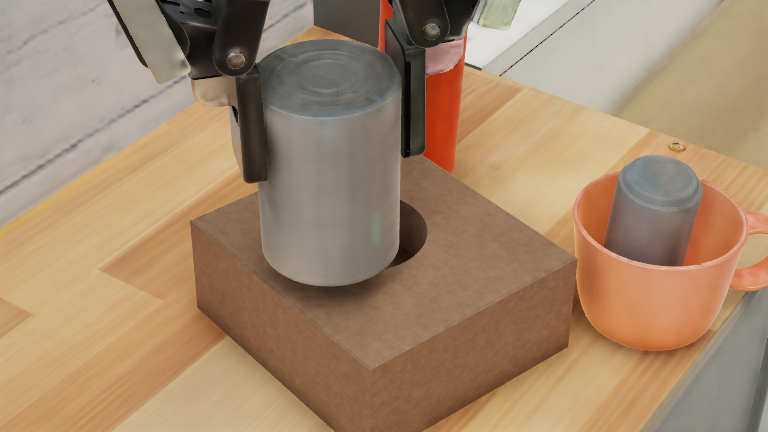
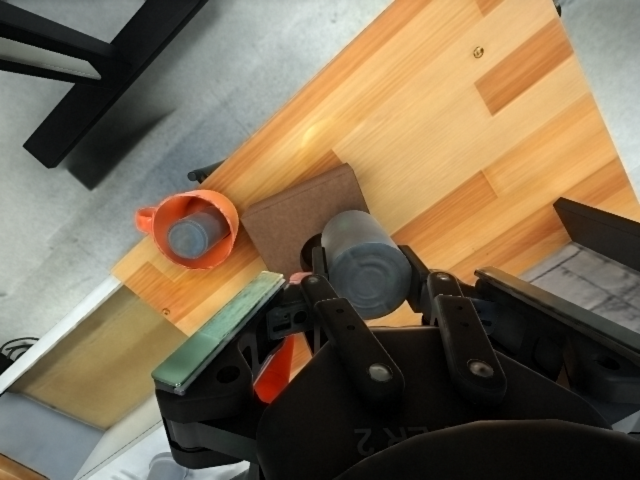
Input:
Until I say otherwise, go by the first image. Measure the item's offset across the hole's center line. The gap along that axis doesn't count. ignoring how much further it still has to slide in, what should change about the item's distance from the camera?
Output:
make it farther

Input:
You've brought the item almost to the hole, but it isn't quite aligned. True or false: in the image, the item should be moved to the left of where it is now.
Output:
False
